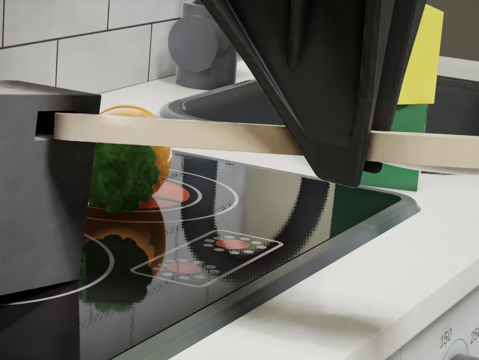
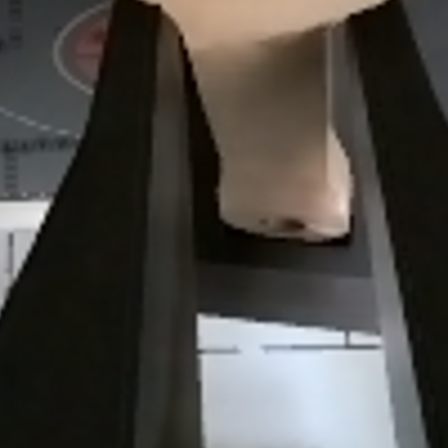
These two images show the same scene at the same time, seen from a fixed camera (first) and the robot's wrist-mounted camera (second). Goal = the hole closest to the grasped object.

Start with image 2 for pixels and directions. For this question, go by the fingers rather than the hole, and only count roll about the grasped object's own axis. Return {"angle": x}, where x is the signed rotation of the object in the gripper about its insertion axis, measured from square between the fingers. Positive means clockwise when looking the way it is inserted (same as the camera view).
{"angle": 9}

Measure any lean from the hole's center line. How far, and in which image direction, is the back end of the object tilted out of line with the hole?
4° to the left

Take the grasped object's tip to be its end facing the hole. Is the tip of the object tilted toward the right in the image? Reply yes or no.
yes

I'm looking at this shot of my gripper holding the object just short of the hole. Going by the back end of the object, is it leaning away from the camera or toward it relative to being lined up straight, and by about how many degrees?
Toward the camera, 6°

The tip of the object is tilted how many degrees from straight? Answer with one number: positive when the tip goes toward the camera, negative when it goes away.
-6°
